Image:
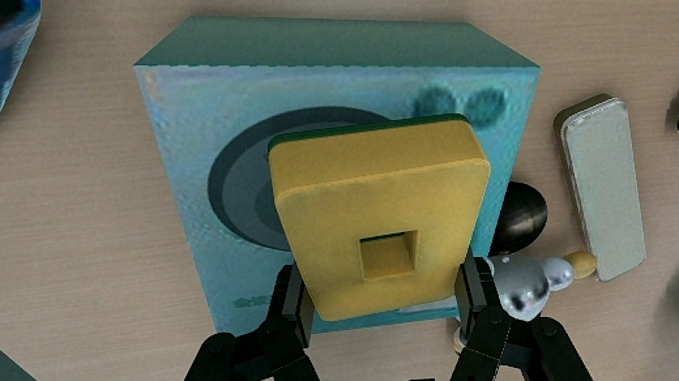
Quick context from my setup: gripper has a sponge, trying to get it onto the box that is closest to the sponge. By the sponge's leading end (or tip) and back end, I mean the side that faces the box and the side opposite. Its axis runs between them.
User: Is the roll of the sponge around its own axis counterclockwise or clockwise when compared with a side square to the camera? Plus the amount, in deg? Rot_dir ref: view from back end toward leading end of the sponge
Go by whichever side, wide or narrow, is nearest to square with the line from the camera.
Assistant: 5 deg clockwise
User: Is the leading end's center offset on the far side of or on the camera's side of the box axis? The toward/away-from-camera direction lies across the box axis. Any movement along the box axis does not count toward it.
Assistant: Camera's side
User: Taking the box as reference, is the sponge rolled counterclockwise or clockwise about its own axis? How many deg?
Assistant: 6 deg counterclockwise
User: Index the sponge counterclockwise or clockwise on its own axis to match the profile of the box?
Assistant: Clockwise
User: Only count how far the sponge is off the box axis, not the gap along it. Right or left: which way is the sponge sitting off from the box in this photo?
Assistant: right
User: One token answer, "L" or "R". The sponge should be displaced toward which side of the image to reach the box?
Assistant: L
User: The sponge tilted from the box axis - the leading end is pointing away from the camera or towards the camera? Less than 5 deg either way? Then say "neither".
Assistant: Towards
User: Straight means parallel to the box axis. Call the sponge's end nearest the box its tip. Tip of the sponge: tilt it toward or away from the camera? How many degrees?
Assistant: Away, 19°
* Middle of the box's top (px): [355, 227]
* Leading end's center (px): [377, 212]
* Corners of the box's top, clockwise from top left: [121, 61], [540, 65], [477, 314], [221, 345]
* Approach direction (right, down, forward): [-0.21, -0.61, 0.77]
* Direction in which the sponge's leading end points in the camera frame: [-0.22, -0.83, 0.52]
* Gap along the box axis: 0.0185 m
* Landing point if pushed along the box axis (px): [371, 189]
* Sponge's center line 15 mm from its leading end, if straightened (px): [382, 234]
